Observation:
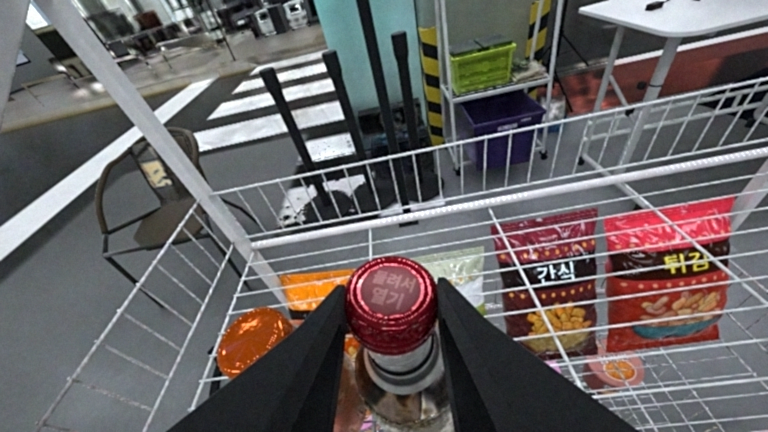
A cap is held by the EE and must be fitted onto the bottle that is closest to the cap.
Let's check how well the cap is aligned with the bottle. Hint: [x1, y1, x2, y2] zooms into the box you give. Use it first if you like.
[290, 230, 470, 410]
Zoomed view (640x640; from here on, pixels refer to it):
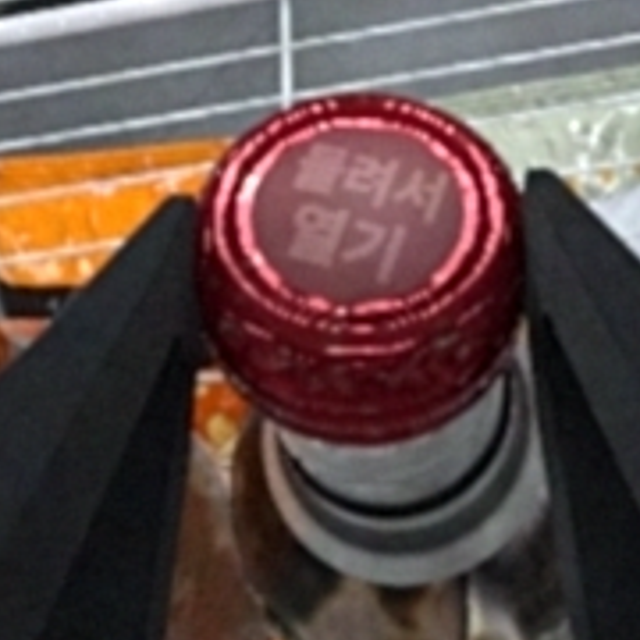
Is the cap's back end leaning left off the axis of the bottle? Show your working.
Bottom at [362, 291]
10 mm back along its center line: [359, 240]
If it were straight, that would be at [345, 247]
The difference has a component of 14.7 px right
At about 8.92 px/mm, that's 14.7 / 8.92 = 1.6 mm
Its back end leans asin(1.6 / 10) = 9° that way, so its bottom points left
So: no
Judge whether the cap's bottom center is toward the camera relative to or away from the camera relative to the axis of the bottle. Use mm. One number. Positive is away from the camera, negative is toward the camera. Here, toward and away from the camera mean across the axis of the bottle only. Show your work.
Bottom at [362, 291], bottle at [372, 337]
Gap along the axis ≈ 21.5 mm
Pushed straight on, it lands at [392, 372]
Its miss has a component of 39.9 px toward the camera
Scale that way ≈ 7.08 px/mm
Offset = 39.9 / 7.08 = 5.6 mm
So: -5.6
